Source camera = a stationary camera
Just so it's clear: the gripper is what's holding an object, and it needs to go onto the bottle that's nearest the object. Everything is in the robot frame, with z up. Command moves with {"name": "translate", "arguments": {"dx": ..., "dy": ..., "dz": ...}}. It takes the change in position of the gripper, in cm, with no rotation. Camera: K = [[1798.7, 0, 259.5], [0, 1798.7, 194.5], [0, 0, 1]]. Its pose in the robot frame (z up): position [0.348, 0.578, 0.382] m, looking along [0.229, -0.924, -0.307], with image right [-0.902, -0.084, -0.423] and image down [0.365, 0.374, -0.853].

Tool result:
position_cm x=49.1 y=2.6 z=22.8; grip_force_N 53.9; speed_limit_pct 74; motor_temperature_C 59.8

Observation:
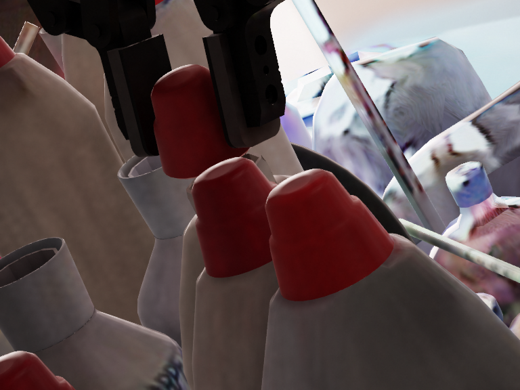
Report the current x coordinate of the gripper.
49.1 cm
